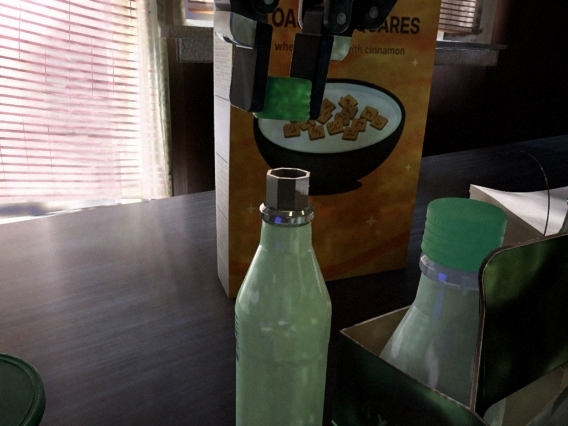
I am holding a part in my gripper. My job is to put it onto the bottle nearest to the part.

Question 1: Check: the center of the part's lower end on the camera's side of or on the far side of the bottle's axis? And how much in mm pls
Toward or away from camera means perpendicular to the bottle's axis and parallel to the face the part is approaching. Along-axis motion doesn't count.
Far side, 7.7 mm
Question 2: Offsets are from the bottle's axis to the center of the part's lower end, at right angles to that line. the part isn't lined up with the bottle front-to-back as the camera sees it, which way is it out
back, away from the camera
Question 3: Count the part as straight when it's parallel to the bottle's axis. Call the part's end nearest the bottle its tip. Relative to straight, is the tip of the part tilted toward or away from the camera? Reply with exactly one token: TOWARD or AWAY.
TOWARD
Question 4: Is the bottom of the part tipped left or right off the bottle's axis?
Left
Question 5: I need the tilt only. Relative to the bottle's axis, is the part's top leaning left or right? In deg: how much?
Right, 2.4°
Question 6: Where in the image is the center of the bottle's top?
(288, 173)
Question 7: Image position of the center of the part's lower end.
(280, 119)
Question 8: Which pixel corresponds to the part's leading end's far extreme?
(280, 119)
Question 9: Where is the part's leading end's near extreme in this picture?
(280, 120)
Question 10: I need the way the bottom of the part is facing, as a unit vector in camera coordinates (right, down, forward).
[-0.08, 0.97, 0.21]
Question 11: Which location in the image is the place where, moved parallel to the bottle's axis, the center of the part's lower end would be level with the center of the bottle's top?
(279, 168)
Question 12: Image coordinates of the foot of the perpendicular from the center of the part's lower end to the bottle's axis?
(290, 122)
